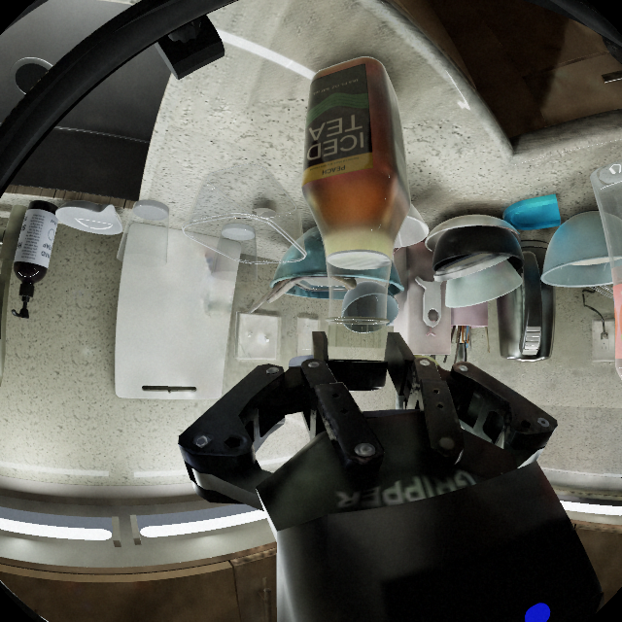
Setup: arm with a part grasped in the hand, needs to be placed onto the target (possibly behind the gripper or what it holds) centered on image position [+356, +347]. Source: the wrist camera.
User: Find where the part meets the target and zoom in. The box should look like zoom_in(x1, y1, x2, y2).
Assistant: zoom_in(300, 290, 410, 400)
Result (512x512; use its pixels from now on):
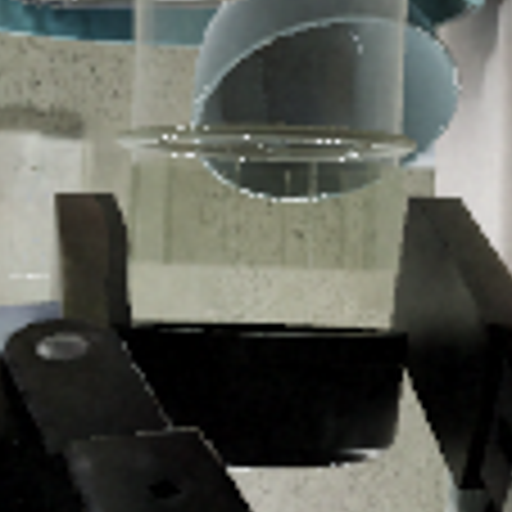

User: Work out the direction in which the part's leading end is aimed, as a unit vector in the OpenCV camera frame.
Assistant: [0.05, -0.99, 0.13]

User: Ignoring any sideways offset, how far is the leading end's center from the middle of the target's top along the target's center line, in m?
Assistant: 0.0078 m

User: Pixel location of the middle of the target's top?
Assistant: (259, 266)

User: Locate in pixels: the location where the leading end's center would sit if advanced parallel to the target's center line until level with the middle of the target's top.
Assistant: (257, 266)

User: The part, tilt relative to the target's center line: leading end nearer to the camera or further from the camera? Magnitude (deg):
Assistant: further, 2 degrees

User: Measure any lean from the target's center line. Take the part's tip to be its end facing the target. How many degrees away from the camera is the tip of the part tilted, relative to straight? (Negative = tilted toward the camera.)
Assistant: 2°

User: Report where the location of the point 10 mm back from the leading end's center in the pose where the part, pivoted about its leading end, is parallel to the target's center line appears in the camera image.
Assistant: (250, 403)

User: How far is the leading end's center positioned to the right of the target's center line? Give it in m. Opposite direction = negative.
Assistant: -0.0003

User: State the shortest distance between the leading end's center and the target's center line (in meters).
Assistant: 0.0024 m
